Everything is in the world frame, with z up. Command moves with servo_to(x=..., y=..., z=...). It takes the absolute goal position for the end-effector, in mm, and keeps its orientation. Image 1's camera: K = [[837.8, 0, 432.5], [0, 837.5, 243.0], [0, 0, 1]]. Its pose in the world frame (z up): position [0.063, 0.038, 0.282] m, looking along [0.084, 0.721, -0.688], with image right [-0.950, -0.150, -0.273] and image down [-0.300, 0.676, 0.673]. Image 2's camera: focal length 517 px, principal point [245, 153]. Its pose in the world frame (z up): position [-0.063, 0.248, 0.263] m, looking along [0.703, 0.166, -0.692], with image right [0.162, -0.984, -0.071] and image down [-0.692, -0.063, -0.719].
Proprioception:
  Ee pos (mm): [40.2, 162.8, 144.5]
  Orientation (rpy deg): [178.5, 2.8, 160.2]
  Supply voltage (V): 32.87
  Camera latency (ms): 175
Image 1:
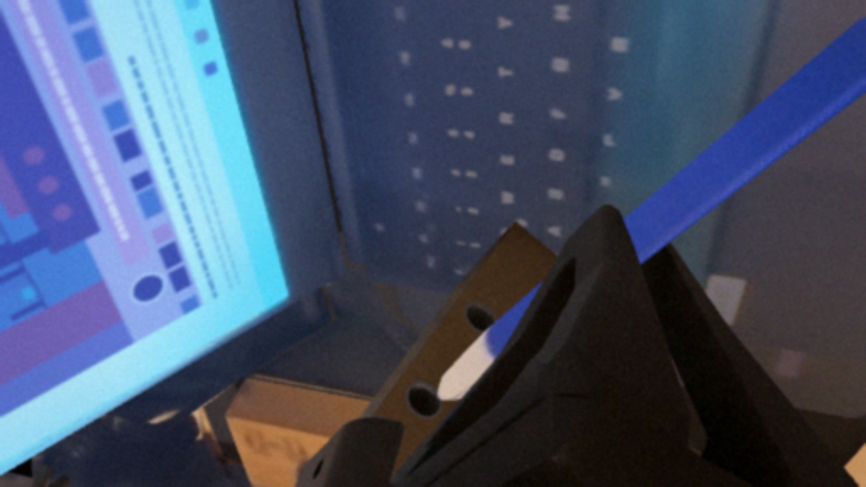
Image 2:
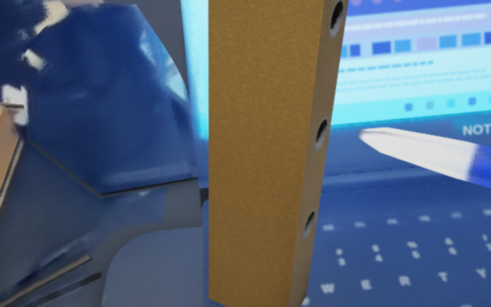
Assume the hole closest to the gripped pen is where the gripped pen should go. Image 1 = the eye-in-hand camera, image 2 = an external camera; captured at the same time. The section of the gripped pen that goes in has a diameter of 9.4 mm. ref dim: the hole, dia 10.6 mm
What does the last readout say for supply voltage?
32.87 V

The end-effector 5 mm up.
servo_to(x=40.2, y=162.8, z=149.5)
